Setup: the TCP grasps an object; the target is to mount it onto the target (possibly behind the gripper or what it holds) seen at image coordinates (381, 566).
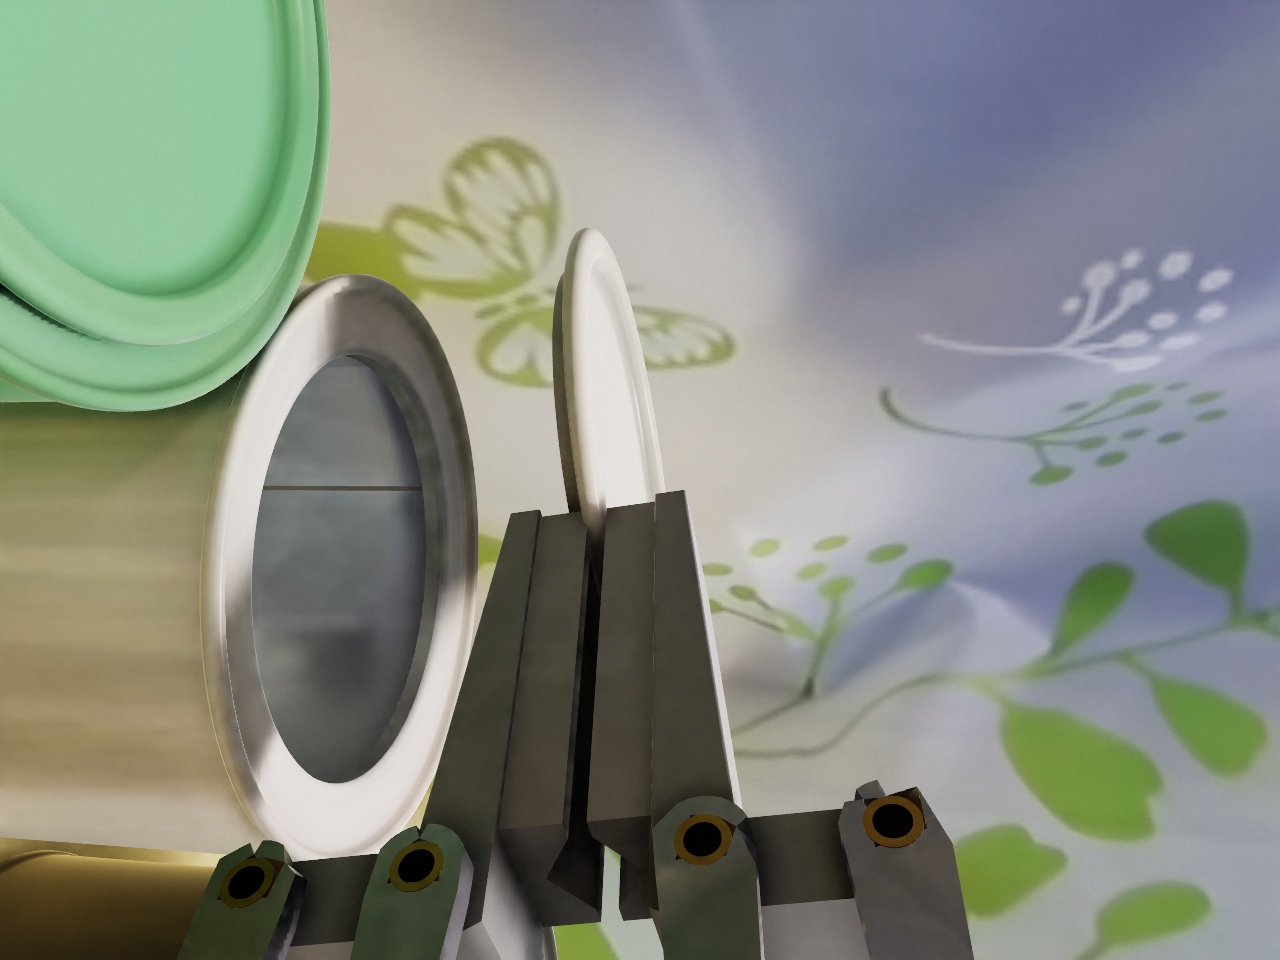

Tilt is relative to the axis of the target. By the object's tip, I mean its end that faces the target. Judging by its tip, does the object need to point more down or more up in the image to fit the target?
up
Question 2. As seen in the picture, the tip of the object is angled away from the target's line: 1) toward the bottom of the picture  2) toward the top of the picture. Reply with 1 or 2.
1
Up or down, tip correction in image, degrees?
Up 8°
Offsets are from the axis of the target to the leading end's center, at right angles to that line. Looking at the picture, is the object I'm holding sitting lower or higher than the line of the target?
higher
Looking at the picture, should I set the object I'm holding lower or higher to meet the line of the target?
lower
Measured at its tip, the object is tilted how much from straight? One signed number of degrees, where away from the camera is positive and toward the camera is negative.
-3°
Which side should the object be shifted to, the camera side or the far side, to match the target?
The camera side, 17.3 mm.
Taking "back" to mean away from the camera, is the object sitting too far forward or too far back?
too far back
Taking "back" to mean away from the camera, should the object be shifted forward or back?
forward
